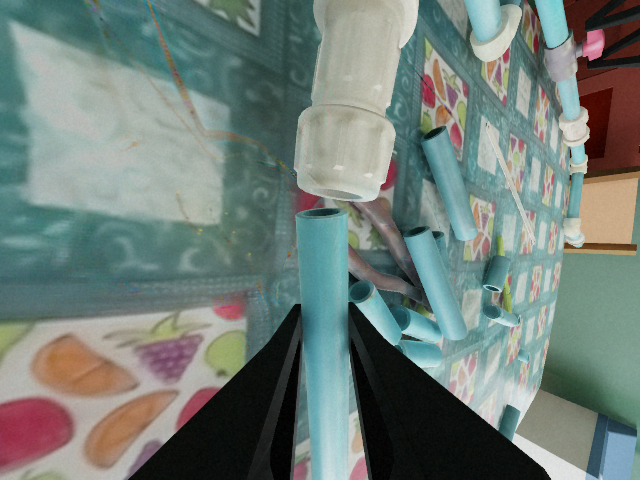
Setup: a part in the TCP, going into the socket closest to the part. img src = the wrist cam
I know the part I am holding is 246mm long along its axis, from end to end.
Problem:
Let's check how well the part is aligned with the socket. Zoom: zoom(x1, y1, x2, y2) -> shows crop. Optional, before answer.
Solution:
zoom(200, 120, 470, 390)
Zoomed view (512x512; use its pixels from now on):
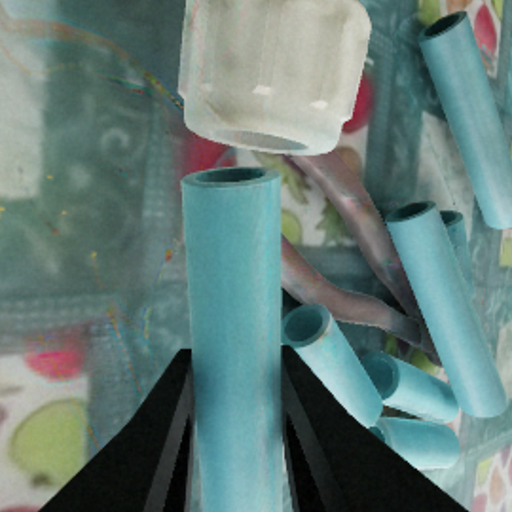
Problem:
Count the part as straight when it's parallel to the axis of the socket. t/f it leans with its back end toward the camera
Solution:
false
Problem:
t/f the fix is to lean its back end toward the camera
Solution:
true
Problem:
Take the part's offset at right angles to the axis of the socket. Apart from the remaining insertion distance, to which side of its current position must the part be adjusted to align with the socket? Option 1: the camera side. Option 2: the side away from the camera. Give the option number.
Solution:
2
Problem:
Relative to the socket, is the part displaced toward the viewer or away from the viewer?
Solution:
Toward the viewer
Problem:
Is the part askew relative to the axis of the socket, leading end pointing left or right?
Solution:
left
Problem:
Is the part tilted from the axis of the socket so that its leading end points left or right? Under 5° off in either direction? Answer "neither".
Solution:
left
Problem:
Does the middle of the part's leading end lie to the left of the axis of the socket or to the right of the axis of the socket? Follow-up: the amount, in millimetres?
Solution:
left, 5 mm
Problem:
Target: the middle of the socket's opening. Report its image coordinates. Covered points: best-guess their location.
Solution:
(259, 141)
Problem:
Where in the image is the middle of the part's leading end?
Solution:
(230, 172)
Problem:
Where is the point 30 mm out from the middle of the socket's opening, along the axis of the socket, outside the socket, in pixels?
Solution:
(237, 269)
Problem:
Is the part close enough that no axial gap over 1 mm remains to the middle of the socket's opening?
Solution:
no
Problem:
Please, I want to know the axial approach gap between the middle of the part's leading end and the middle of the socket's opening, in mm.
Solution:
9 mm
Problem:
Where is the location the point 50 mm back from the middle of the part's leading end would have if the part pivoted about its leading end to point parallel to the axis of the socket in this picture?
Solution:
(193, 401)
